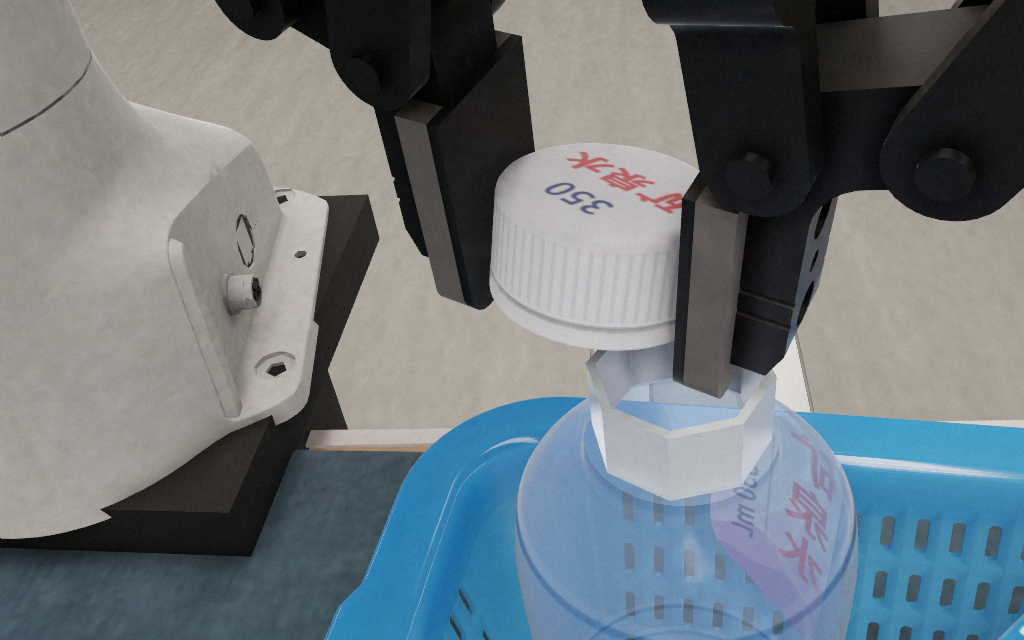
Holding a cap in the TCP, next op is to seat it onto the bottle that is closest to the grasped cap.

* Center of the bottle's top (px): (678, 369)
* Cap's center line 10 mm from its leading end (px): (605, 229)
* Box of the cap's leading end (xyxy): [490, 235, 709, 351]
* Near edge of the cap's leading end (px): (601, 351)
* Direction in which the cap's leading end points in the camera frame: [-0.05, 0.83, 0.55]
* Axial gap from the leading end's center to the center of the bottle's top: 8.3 mm
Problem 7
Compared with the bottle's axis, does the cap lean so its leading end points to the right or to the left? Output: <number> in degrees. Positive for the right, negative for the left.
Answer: -9
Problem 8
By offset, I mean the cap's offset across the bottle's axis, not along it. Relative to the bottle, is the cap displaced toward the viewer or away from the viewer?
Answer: Away from the viewer
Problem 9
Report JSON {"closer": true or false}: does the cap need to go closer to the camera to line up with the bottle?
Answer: {"closer": true}
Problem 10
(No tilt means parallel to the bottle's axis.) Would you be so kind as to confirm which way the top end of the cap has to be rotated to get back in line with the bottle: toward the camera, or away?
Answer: Toward
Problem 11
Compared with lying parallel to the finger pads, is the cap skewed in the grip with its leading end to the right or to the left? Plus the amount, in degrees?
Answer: 0 degrees
